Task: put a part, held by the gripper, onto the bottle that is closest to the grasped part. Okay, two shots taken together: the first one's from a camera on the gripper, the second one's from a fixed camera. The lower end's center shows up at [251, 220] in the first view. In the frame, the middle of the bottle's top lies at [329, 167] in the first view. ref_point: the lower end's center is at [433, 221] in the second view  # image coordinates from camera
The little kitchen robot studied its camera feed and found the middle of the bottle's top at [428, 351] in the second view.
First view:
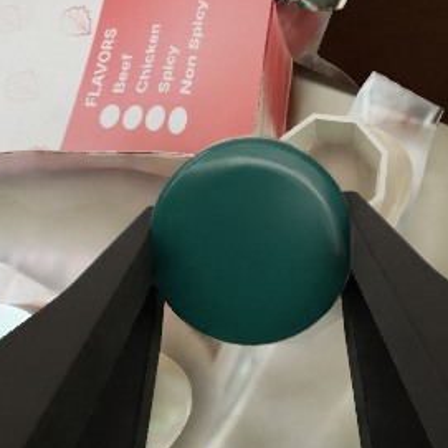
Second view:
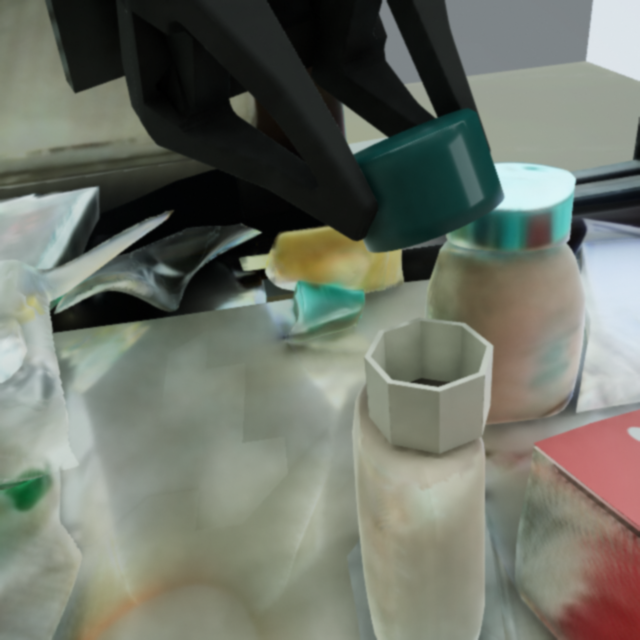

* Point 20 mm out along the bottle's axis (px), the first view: [328, 141]
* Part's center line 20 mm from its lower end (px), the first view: [251, 241]
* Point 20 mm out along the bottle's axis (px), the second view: [428, 276]
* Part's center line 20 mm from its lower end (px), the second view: [404, 144]
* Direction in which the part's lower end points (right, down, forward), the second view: [0.39, 0.88, 0.27]
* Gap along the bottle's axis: 22 mm
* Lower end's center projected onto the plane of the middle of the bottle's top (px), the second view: [433, 299]
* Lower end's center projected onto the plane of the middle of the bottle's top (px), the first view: [263, 238]
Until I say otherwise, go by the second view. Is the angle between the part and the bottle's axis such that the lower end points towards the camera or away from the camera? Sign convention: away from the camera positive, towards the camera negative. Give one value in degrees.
-11.7
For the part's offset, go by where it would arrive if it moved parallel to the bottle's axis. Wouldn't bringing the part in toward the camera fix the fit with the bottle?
Yes
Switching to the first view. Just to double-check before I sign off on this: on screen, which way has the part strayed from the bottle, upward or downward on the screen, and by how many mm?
Downward, 17 mm
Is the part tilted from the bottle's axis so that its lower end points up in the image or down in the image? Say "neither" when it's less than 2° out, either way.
Up
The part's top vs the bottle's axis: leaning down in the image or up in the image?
Down
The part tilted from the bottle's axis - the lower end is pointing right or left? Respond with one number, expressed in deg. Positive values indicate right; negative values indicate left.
-7.5
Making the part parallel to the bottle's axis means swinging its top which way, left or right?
Left
